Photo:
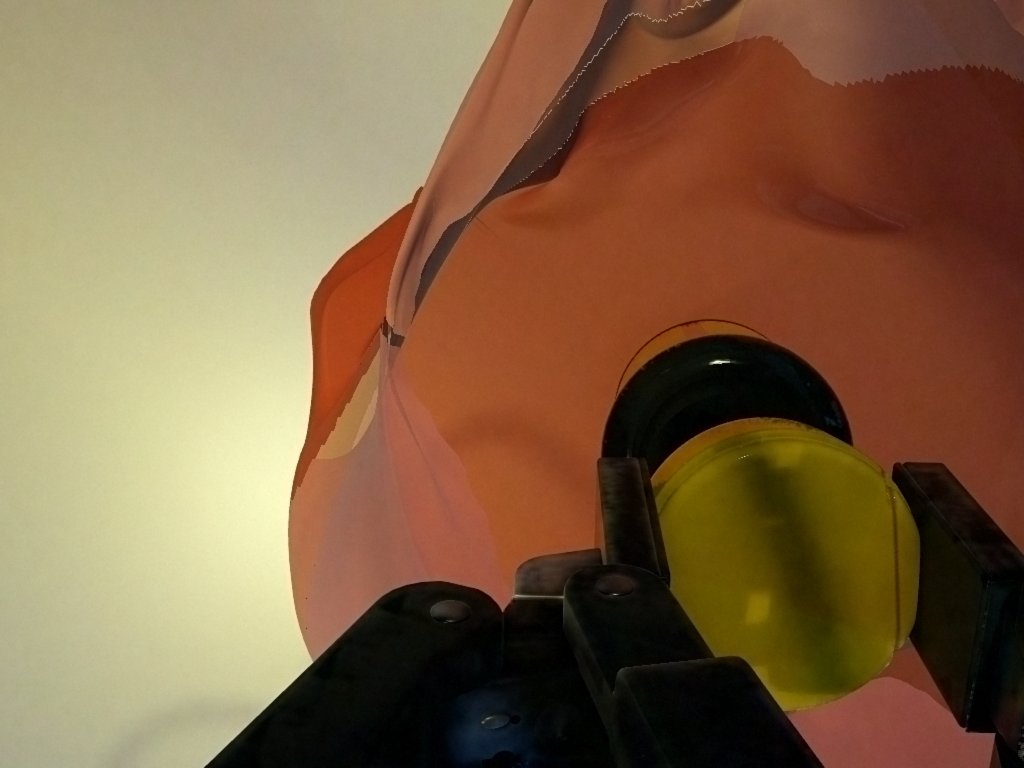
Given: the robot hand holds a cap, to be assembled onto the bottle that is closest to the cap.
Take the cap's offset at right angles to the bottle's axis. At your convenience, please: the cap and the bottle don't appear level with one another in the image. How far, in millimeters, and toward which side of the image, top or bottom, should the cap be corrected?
Toward the top, 4.4 mm
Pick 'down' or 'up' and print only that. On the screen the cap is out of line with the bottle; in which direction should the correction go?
up
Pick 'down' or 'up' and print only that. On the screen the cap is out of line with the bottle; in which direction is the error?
down
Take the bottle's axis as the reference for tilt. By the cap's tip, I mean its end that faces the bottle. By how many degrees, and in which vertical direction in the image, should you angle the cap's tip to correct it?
2° down
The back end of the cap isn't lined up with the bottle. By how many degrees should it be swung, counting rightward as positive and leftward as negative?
-6°
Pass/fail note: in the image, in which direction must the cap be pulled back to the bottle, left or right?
Left
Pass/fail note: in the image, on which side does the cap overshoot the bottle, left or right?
Right
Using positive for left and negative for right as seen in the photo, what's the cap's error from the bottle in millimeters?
-2.1 mm
